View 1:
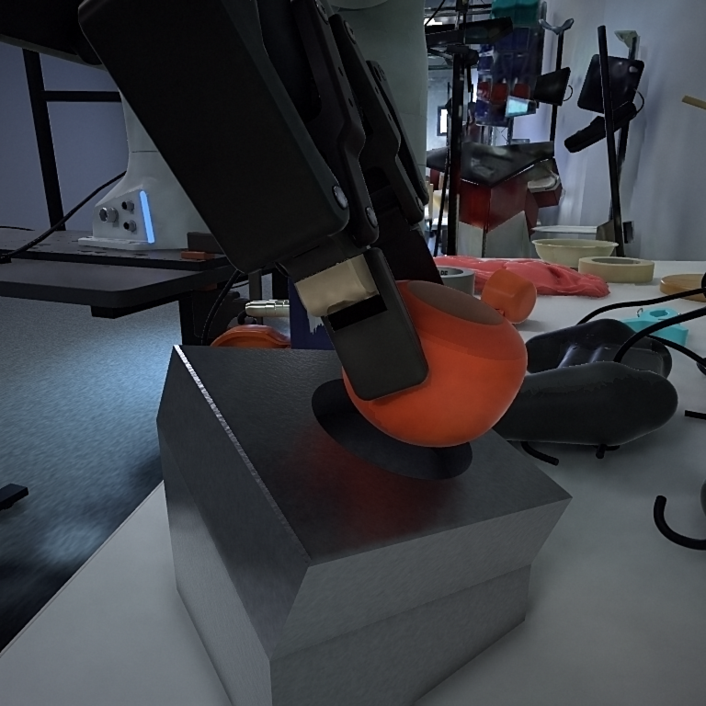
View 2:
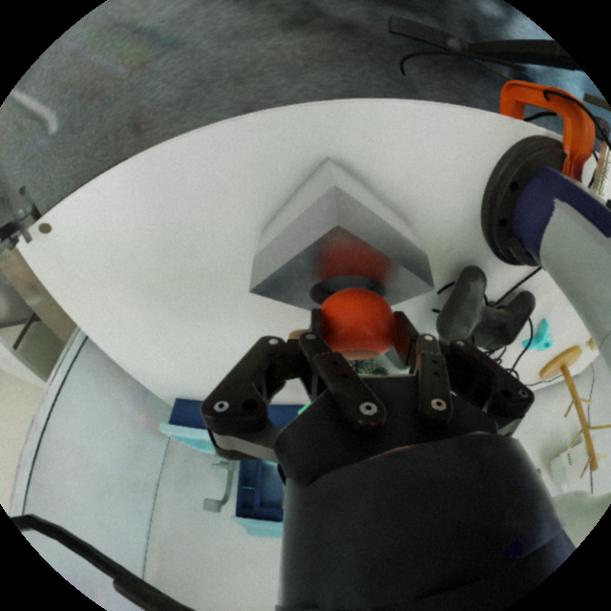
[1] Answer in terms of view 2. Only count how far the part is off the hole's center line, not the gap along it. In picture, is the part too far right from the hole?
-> Yes
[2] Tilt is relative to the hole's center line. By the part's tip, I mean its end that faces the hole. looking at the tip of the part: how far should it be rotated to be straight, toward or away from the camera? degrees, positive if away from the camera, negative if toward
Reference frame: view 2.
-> -2°
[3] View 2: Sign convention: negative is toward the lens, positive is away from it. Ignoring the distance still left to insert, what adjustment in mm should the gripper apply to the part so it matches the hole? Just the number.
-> -4.0
